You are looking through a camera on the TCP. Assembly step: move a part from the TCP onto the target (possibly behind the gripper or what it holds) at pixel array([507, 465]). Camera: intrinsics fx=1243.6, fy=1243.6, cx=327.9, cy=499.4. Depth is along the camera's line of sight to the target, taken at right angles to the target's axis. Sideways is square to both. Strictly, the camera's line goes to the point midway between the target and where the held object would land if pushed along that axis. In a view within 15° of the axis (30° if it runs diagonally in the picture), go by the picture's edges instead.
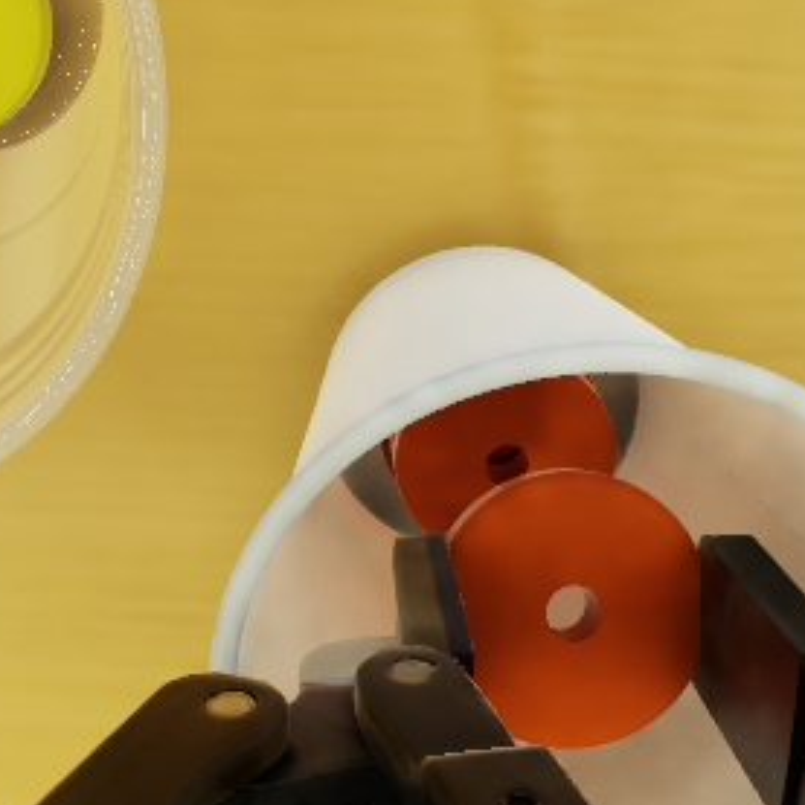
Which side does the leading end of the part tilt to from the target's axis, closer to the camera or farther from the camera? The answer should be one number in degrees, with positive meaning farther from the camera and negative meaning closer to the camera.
19
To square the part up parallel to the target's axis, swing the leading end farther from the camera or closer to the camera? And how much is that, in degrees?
19° closer
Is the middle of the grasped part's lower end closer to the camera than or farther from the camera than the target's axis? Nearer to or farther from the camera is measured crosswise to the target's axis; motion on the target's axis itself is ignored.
farther
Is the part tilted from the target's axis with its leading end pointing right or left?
left
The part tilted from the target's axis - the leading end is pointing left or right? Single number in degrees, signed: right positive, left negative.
-9
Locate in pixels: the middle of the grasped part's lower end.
[559, 602]
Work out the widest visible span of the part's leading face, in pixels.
269
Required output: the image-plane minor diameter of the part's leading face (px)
262
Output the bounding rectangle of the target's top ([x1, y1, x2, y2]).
[399, 360, 617, 563]
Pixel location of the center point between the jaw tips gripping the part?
[565, 594]
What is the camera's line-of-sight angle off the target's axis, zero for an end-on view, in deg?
25
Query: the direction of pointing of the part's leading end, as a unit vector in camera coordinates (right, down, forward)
[-0.03, -0.07, 1.00]
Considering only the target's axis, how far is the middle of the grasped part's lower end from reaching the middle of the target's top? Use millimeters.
41.4 mm
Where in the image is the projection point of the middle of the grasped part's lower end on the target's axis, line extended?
[550, 581]
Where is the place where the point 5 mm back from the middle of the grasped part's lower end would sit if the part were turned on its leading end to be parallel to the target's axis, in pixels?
[565, 620]
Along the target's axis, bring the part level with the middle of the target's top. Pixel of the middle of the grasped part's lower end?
[514, 484]
